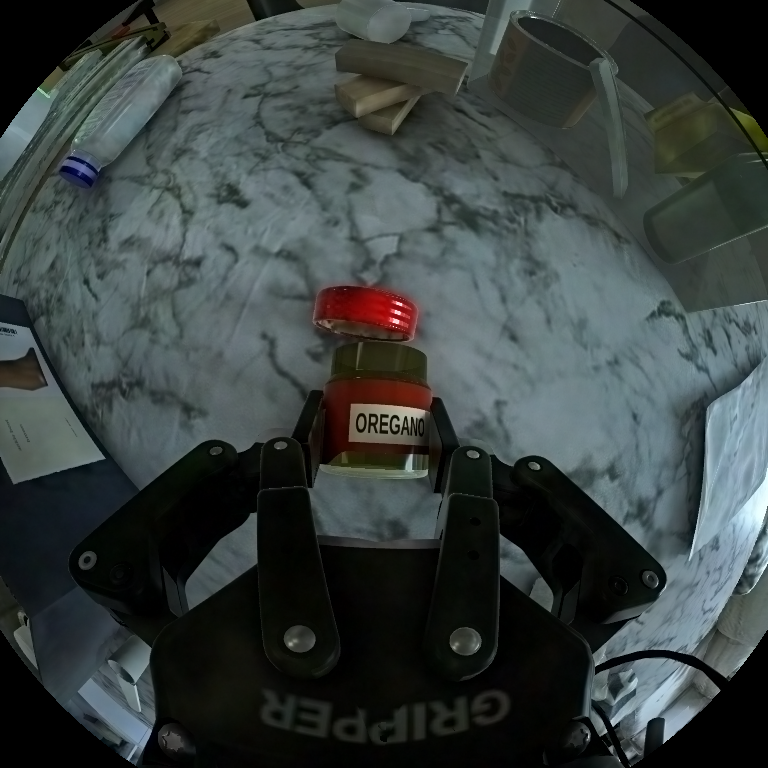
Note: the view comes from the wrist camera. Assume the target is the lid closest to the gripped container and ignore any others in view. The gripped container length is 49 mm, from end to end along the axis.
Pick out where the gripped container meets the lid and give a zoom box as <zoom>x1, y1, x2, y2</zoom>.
<zoom>300, 290, 530, 520</zoom>
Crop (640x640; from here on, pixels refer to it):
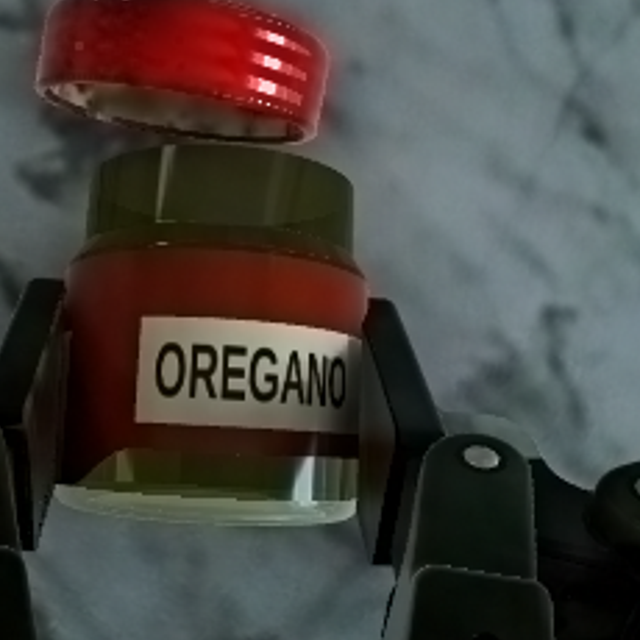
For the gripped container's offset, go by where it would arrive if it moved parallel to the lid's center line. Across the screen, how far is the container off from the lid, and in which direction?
9 mm to the right
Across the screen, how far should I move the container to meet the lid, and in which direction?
9 mm to the left
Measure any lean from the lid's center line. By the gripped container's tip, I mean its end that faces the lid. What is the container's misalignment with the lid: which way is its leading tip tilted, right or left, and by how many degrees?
Left, 5.5 degrees
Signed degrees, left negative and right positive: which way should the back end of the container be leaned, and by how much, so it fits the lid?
-5.5°
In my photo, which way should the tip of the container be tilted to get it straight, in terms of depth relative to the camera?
Toward the camera
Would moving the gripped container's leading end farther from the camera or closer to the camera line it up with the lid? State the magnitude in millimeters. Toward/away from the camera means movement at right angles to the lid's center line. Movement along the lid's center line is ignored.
Can't tell exactly from this view: somewhere between 4 mm closer and 7 mm farther. I'd look again from closer, or from another side.
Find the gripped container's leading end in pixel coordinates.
(222, 189)
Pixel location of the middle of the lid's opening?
(174, 115)
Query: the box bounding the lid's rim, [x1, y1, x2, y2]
[44, 82, 306, 143]
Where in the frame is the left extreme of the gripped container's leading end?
(90, 181)
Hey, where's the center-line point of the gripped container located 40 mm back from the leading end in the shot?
(209, 455)
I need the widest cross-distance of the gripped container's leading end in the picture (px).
263 px
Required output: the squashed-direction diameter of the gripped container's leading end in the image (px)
82 px
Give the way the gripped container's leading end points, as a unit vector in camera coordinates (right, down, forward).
[0.04, -0.97, 0.23]
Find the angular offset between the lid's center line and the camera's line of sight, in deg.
80.5 deg
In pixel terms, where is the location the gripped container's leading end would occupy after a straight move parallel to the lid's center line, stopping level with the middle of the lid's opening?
(232, 125)
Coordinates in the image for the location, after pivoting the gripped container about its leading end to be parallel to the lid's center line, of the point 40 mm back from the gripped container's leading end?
(181, 447)
